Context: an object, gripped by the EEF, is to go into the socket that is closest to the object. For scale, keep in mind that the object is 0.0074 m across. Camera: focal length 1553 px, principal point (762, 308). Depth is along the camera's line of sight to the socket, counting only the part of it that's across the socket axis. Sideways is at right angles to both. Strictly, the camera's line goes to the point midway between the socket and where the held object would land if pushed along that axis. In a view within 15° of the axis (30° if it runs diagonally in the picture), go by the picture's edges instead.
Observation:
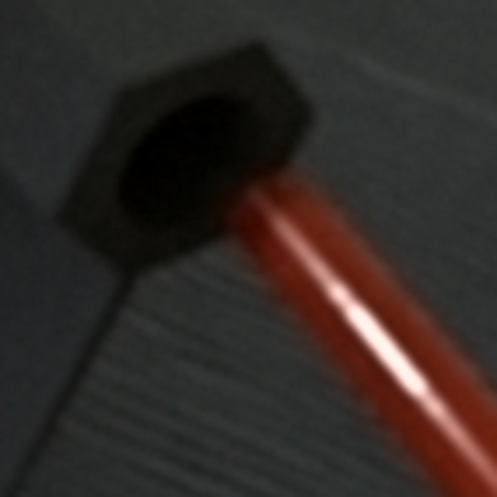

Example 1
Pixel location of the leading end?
(269, 208)

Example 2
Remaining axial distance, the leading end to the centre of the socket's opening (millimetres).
3.8 mm

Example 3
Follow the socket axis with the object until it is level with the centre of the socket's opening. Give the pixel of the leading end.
(240, 180)

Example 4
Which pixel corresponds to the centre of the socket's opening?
(194, 163)

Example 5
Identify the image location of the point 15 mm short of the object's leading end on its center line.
(375, 334)

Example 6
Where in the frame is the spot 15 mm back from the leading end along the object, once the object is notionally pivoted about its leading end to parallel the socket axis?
(389, 325)

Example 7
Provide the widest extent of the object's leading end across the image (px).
95

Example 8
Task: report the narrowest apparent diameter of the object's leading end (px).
56

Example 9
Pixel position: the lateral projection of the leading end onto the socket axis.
(223, 193)

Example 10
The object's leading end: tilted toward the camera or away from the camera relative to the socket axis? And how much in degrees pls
1° away

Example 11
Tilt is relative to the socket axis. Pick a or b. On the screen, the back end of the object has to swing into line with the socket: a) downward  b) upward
b

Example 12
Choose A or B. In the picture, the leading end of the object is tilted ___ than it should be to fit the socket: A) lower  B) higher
B

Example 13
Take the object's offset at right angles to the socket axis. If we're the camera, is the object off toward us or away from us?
away from us

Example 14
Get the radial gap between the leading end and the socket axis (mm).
5.8

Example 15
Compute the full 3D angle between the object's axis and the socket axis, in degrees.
5
